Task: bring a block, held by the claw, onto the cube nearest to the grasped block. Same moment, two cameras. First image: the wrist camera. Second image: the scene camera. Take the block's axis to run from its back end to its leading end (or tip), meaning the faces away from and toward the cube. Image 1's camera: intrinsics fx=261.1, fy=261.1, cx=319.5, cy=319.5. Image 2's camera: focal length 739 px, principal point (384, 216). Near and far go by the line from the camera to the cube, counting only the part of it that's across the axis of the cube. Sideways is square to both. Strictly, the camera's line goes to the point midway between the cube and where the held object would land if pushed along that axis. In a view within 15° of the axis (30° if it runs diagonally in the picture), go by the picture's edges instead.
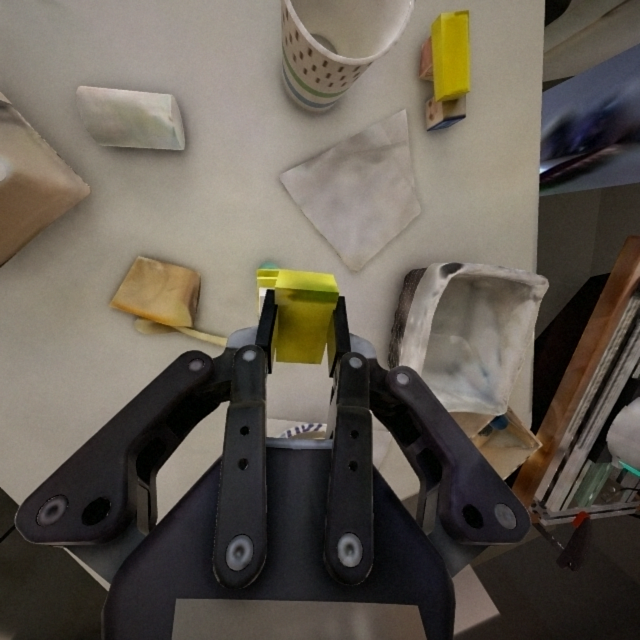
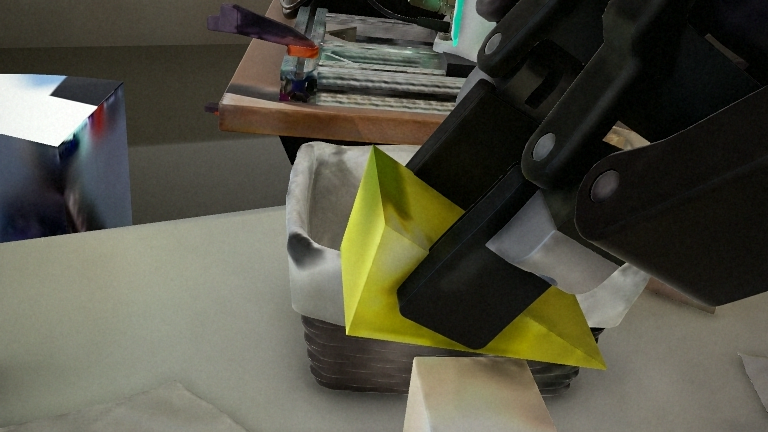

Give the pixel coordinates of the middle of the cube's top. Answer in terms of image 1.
(281, 318)
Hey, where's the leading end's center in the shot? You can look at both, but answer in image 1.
(302, 320)
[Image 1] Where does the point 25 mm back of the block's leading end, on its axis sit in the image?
(302, 342)
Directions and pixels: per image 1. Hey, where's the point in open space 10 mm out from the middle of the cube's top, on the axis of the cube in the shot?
(283, 322)
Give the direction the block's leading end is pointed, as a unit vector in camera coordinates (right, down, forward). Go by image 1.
[-0.06, -0.44, 0.90]
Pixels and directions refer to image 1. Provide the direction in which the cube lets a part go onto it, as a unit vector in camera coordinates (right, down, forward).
[-0.23, -0.30, 0.93]
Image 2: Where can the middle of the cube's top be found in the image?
(483, 394)
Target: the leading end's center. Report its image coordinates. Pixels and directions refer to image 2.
(469, 307)
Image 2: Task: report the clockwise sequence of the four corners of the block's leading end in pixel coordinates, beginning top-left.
(340, 246), (568, 284), (605, 370), (346, 335)
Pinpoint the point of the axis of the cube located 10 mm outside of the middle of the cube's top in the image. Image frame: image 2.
(490, 359)
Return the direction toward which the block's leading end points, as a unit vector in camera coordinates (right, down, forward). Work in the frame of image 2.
[-0.27, 0.79, 0.55]
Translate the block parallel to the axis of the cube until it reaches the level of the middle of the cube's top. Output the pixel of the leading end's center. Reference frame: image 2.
(458, 365)
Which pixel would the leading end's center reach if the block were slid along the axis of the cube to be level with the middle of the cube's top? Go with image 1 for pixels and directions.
(298, 313)
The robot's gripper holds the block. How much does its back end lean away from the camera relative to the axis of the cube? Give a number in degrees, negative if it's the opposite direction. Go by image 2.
-5
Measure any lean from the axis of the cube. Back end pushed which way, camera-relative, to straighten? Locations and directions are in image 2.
Away from the camera.
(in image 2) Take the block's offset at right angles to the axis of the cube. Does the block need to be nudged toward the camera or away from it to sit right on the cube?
Toward it
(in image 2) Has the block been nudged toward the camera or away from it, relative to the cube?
Away from it
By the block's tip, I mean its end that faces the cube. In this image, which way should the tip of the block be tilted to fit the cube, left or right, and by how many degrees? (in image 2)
Right, 12 degrees
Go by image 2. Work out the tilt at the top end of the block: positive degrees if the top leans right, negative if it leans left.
+12°
